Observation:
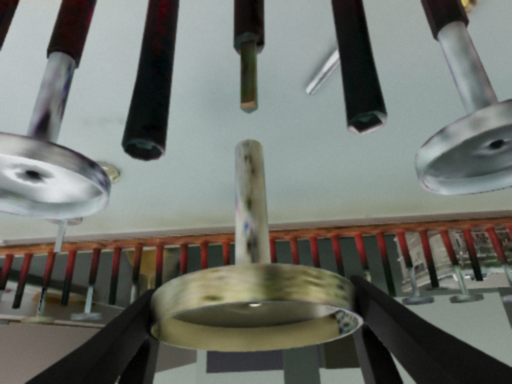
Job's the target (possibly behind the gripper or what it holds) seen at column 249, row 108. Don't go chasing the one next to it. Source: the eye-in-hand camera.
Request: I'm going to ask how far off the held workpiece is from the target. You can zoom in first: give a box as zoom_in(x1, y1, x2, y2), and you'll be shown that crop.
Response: zoom_in(180, 90, 310, 220)
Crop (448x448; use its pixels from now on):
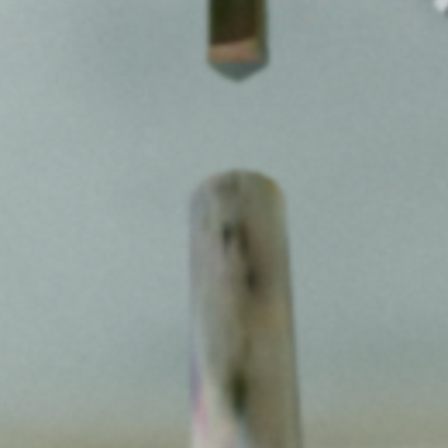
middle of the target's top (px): [238, 62]
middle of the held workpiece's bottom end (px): [237, 204]
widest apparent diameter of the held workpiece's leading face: 97 px
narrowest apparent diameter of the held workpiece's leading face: 66 px
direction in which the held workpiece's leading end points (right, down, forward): [-0.04, -0.82, 0.57]
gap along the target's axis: 20 mm
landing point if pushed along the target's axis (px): [232, 77]
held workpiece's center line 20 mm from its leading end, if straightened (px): [243, 345]
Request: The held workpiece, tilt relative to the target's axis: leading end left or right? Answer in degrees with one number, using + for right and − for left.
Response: 0
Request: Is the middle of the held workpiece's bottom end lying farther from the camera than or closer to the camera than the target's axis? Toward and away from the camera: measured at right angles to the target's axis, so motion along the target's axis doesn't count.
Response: farther
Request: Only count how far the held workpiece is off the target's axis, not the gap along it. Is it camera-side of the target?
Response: No.
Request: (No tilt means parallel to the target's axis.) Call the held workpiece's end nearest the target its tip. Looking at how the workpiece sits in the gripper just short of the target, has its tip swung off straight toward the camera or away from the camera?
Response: Its tip has swung 10° away from the camera.
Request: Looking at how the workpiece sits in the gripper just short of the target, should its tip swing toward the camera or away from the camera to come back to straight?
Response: Its tip should swing 10° toward the camera.
